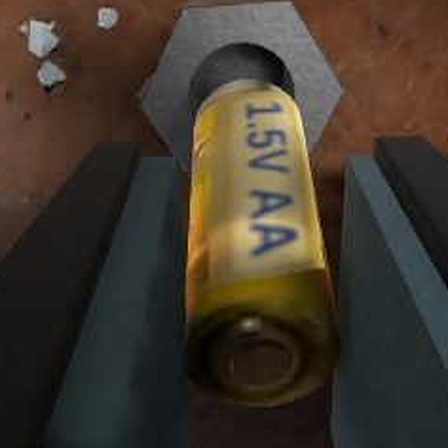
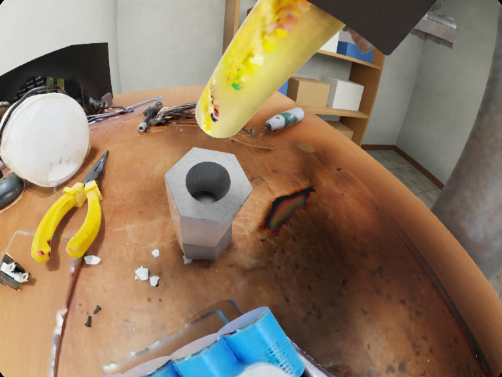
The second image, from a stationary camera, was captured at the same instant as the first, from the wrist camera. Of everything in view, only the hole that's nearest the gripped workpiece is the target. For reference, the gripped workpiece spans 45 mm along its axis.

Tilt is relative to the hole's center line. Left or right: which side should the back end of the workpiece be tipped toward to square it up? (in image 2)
Left

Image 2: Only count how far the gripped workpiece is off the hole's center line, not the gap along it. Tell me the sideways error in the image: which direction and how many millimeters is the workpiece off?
Left, 1.4 mm

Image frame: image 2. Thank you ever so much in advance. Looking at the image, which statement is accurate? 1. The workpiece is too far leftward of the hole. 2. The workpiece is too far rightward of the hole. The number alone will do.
1

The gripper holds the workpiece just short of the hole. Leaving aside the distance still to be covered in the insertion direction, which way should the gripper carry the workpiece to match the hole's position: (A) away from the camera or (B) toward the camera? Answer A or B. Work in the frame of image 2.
B

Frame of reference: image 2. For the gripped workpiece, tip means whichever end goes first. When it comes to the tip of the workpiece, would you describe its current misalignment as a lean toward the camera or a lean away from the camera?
Away
